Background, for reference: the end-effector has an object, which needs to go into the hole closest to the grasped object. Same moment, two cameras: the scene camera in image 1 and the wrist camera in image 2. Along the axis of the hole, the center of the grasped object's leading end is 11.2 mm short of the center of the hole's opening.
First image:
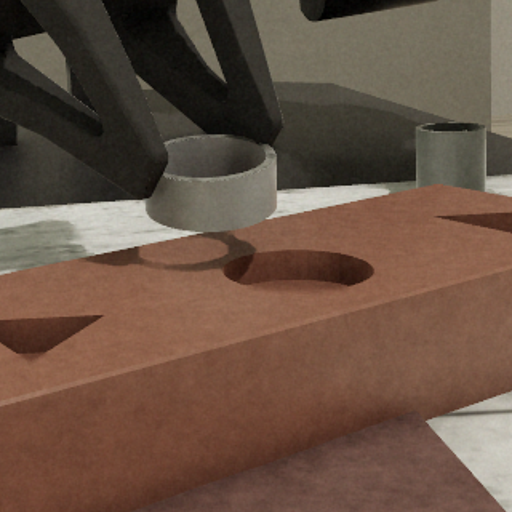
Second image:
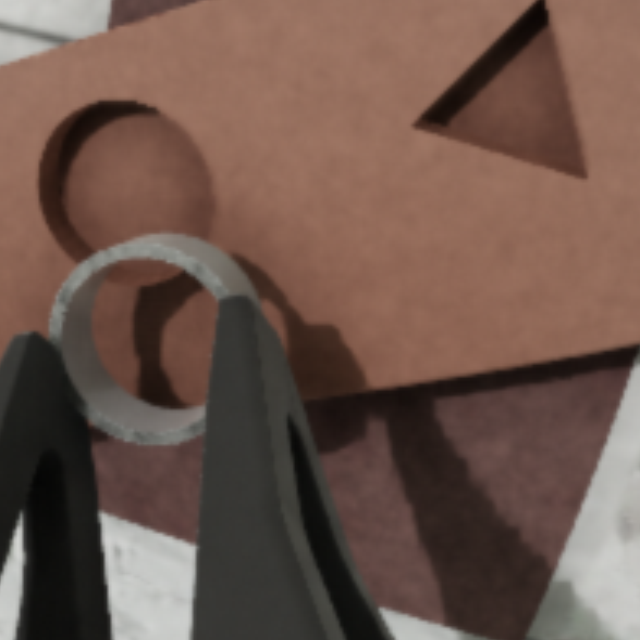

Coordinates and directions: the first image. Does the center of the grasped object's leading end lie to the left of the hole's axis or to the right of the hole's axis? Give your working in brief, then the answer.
Leading end at [210, 204], hole at [296, 269]
Gap along the axis ≈ 11.2 mm
Pushed straight in, it lands at [212, 256]
Its miss has a component of 83.6 px to the left
Scale that way ≈ 4.98 px/mm
Offset = 83.6 / 4.98 = 16.8 mm
So: Left
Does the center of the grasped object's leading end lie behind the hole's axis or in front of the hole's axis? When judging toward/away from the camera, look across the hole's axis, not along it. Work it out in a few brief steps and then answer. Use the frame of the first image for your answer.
The first image: leading end at [210, 204], hole at [296, 269]
The second image: leading end at [170, 329], hole at [122, 194]
Let g be the gap along the axis, d the offset away from the first image's camera, and s the offset to the right in the first image
s ≈ -16.8 mm
In the first image it looks 13.5 mm out along the axis: 0.96 g + 0.28 d + 0.01 s = 13.5
In the second image it looks 19.6 mm across the axis (down is positive): 0.58 d - 0.81 s = 19.6
Solving: g = 11.2 mm, d = 10.3 mm
So: Behind
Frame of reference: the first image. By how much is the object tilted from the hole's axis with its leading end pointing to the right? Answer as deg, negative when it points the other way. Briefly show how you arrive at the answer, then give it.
Leading end at [210, 204]
10 mm back along its center line: [208, 160]
If it were straight, that would be at [208, 158]
The difference has a component of 0.2 px to the right
At about 4.87 px/mm, that's 0.2 / 4.87 = 0.0 mm
Its rear end leans asin(0.0 / 10) = 0° that way
So: 0
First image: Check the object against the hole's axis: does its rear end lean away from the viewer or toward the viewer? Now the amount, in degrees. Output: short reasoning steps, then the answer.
Leading end at [210, 204]
10 mm back along its center line: [208, 160]
If it were straight, that would be at [208, 158]
The difference has a component of 1.6 px toward the viewer
At about 0.87 px/mm, that's 1.6 / 0.87 = 1.8 mm
Its rear end leans asin(1.8 / 10) = 10° that way, so its leading end points away from the viewer
So: Toward, 10°
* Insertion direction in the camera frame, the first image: [0.07, 0.99, 0.15]
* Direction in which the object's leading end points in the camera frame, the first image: [0.11, 0.94, 0.33]
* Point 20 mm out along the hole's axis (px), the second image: [60, 232]
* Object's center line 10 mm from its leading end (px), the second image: [146, 345]
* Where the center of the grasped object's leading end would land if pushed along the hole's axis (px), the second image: [197, 301]
